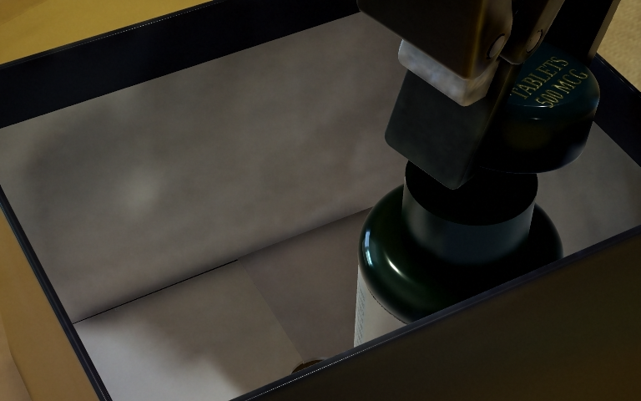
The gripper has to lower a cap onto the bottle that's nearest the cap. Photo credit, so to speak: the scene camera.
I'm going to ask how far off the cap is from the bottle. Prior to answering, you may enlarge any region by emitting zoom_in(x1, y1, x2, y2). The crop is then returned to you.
zoom_in(301, 0, 641, 340)
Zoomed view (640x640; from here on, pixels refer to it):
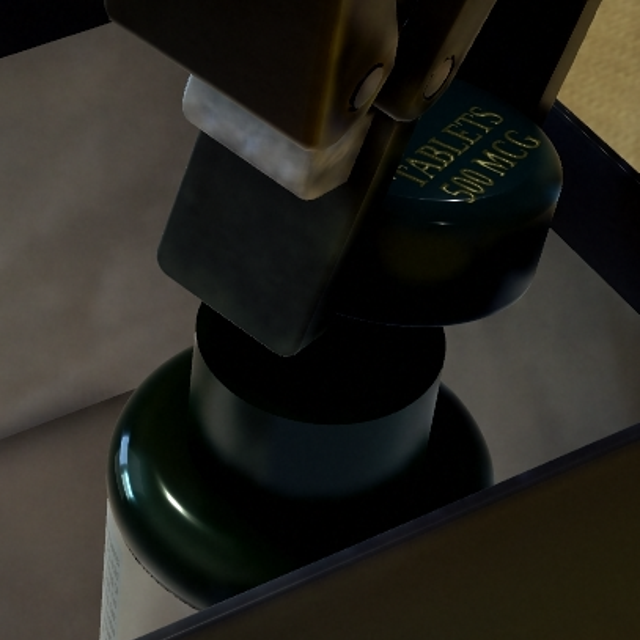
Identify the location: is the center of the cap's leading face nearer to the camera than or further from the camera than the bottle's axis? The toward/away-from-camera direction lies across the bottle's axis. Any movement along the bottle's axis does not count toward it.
further
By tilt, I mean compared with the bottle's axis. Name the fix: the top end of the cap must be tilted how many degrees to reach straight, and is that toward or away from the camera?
11 degrees toward the camera
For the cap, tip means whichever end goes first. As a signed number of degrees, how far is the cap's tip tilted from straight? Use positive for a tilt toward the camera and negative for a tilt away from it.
+11°
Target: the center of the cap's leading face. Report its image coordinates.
(377, 240)
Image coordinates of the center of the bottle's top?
(320, 333)
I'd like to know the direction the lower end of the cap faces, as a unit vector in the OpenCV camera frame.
[-0.12, 0.81, 0.58]
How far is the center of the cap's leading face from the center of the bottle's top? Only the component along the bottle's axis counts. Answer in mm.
5.4 mm
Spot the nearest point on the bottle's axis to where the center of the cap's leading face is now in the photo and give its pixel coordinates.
(325, 301)
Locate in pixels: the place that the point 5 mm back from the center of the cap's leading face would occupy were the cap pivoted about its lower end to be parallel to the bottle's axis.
(382, 210)
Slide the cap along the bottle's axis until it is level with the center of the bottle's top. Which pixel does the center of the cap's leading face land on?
(372, 272)
